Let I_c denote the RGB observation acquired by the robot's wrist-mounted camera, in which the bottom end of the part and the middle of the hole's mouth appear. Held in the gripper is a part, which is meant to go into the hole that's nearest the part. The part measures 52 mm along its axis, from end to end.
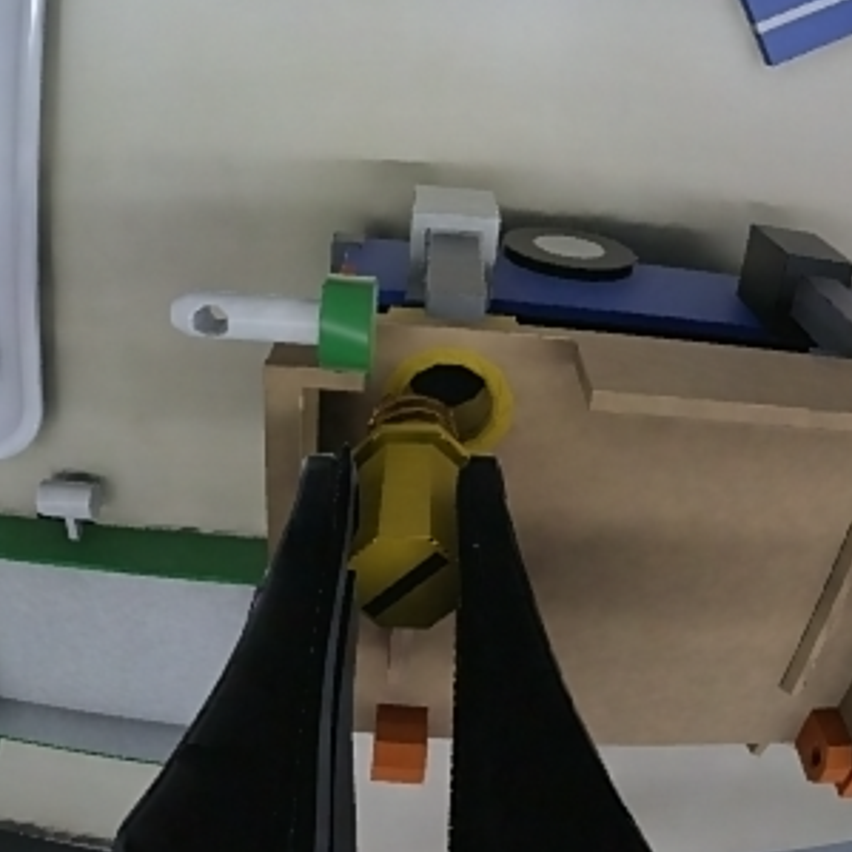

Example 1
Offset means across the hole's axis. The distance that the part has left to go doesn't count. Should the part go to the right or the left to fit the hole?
It should go to the right.

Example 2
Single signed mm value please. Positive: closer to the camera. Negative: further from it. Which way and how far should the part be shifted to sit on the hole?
3.5
